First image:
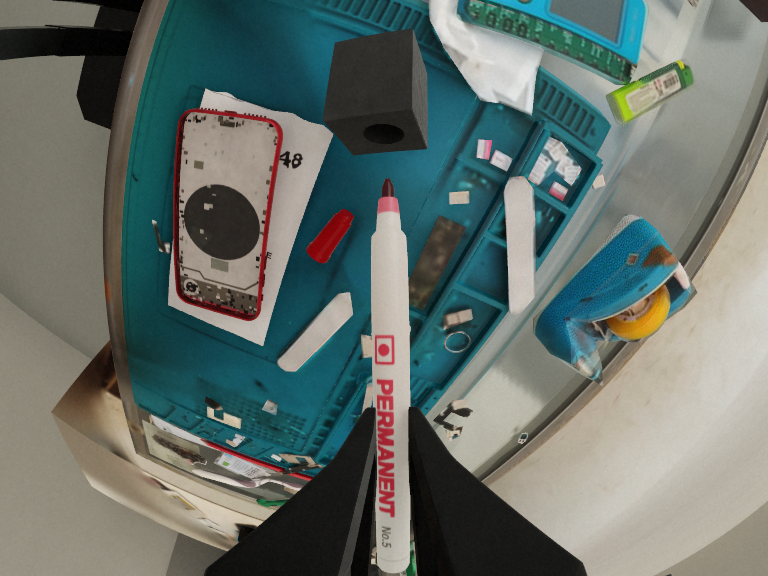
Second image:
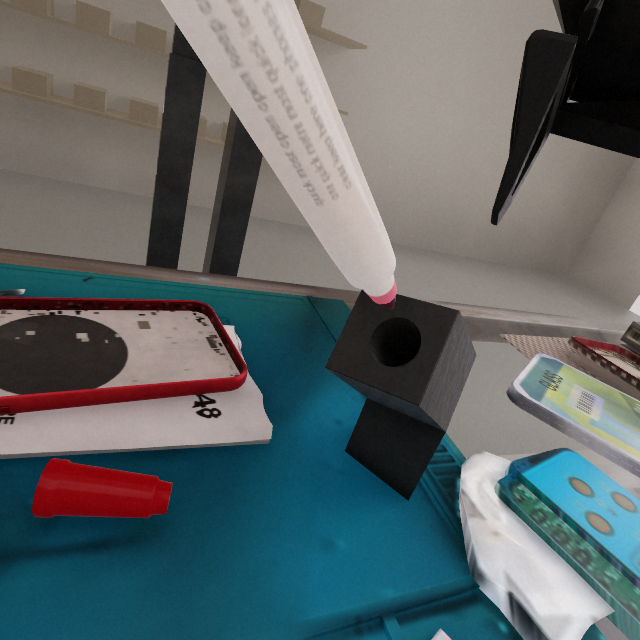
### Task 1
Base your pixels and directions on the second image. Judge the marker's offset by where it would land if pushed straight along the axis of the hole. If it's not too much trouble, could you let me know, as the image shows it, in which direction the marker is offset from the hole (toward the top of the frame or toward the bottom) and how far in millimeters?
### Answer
Toward the top of the frame, 1.6 mm
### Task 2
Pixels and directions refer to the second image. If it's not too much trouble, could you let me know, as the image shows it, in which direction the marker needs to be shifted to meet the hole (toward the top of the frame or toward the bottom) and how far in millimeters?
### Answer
Toward the bottom of the frame, 1.6 mm
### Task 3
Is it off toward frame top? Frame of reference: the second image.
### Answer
Yes
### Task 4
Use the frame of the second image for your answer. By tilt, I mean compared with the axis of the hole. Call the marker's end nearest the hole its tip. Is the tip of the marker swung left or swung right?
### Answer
It's swung left.
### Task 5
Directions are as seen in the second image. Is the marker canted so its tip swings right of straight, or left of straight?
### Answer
Left
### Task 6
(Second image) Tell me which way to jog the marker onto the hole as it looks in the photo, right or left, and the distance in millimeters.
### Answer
Left, 4.9 millimeters
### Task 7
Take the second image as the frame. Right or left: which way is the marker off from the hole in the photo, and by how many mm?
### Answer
Right, 4.9 mm
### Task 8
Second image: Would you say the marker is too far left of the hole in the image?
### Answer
No
